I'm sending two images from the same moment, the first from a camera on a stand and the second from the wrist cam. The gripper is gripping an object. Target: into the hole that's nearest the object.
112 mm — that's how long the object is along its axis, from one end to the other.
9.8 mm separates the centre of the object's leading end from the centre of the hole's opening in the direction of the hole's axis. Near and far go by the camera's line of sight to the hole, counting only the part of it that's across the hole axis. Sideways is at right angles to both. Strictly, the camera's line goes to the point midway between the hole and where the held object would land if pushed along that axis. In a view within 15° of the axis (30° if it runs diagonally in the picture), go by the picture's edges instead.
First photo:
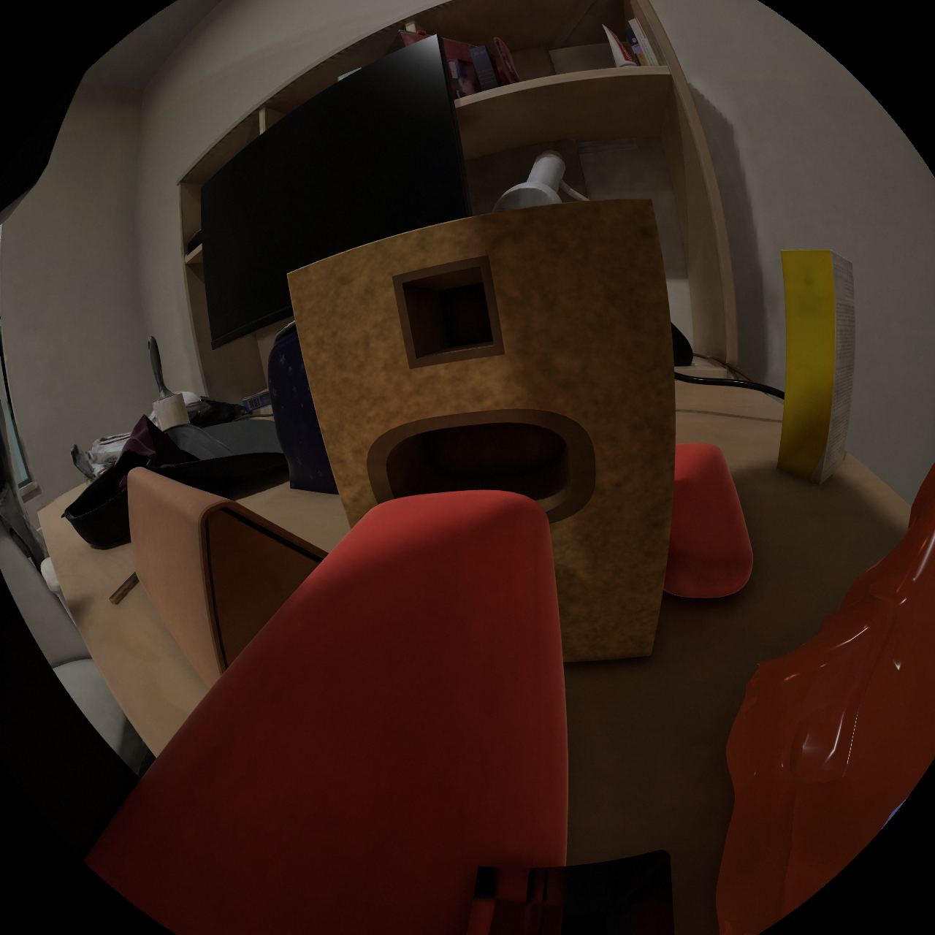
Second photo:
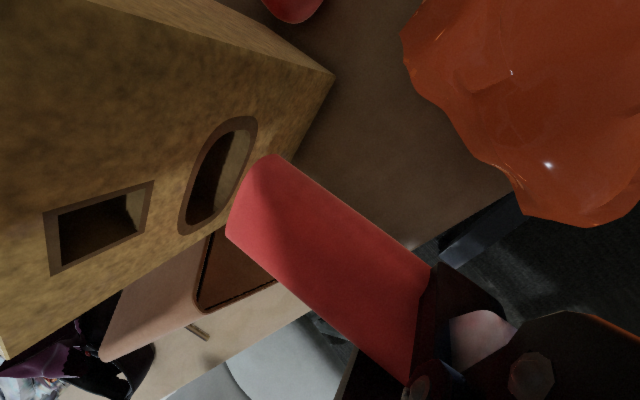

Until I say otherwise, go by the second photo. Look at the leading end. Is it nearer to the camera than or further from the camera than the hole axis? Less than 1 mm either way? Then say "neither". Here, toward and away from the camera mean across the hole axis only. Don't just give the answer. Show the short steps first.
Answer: The second photo: leading end at (252, 198), hole at (218, 181)
The first photo: leading end at (451, 541), hole at (475, 475)
Let g be the gap along the axis, d the offset away from the second photo's camera, and s the offset downward in the second photo
s ≈ -2.9 mm
In the second photo it looks 13.6 mm out along the axis: 0.9 g + 0.43 d + 0.01 s = 13.6
In the first photo it looks 14.5 mm out along the axis: 0.43 g + 0.89 d - 0.15 s = 14.5
Solving: g = 9.9 mm, d = 11.0 mm
Answer: further
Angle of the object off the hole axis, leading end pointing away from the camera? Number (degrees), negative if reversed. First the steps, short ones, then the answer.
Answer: If it were straight, the object would be seen about 73° from end-on
It's seen about 67° from end-on
Its back end leans 73 - 67 = 6° nearer to the camera, so its leading end points further from the camera
Answer: 6
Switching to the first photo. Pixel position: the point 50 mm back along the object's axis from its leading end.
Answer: (367, 755)
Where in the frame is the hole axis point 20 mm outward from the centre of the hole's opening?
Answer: (454, 522)
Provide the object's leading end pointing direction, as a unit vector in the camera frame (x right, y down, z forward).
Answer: [0.14, -0.30, 0.94]
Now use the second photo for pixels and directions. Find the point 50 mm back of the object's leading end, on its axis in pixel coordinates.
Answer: (355, 279)
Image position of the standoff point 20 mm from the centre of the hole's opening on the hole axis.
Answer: (262, 215)
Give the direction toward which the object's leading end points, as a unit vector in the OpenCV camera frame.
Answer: [-0.79, -0.58, 0.18]
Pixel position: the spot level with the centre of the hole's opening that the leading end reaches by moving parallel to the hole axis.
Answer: (233, 183)
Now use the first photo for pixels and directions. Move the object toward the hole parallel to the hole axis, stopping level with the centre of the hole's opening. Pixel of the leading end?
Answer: (461, 518)
